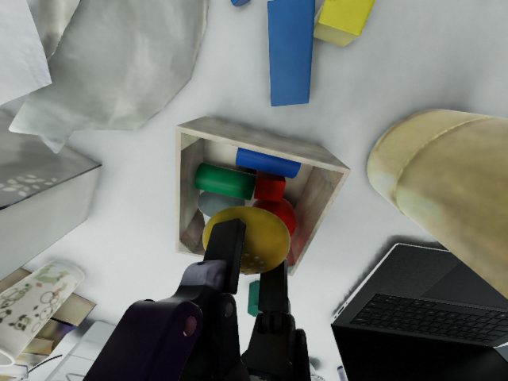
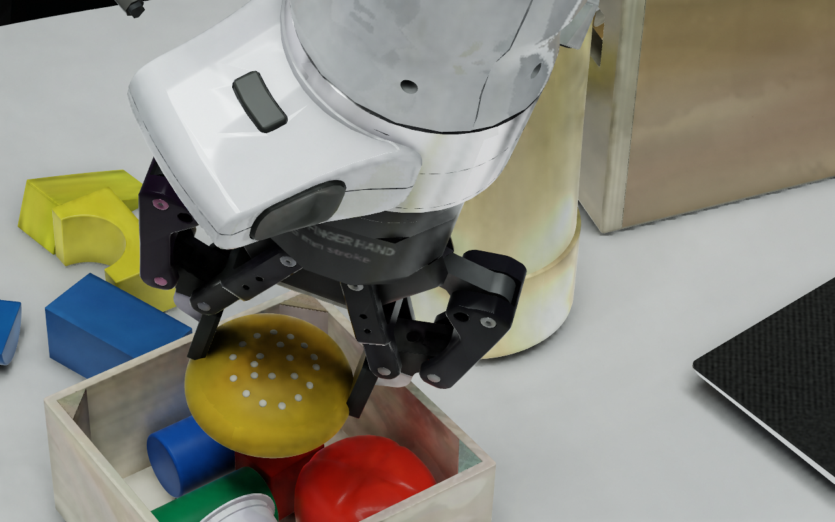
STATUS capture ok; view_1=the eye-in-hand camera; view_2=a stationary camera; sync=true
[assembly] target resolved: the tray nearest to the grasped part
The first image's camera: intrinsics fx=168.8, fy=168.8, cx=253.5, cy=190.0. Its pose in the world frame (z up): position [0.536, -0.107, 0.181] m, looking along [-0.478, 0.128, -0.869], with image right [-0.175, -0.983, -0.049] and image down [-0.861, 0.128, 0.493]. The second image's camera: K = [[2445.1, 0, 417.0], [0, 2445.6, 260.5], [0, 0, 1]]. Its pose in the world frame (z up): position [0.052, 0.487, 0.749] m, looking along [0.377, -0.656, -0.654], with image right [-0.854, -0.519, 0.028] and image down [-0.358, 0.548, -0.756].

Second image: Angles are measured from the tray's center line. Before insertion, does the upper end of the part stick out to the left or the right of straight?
right

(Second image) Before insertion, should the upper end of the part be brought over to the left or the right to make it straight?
left

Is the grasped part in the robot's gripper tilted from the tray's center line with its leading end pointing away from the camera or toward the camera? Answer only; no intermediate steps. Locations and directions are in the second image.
away

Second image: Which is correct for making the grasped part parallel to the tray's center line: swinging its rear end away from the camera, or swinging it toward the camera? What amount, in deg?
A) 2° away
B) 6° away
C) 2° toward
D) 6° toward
B

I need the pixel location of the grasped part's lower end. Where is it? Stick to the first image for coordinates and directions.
(247, 235)

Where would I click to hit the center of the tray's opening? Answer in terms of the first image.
(248, 218)

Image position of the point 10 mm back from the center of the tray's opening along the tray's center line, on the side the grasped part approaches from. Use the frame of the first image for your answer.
(247, 226)

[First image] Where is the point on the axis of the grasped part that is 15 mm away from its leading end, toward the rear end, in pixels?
(244, 252)

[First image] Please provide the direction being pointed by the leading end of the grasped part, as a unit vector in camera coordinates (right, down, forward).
[0.07, -0.61, 0.79]

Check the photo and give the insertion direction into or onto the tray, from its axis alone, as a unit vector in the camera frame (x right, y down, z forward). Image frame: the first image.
[0.05, -0.49, 0.87]

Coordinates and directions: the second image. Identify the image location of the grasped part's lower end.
(268, 394)

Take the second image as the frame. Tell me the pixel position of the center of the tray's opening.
(267, 431)

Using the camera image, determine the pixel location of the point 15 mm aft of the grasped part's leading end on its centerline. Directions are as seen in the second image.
(271, 369)

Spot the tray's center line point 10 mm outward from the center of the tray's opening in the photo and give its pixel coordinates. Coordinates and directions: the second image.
(266, 412)

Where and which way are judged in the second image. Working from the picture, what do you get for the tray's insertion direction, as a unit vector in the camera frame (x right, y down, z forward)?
[-0.03, 0.76, 0.65]

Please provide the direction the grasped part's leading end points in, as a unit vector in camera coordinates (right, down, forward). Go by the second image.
[-0.12, 0.68, 0.73]

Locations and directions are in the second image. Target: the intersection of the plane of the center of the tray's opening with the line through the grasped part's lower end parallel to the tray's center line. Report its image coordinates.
(269, 430)

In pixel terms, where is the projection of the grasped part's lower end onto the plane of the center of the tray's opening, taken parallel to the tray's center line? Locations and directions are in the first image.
(248, 219)
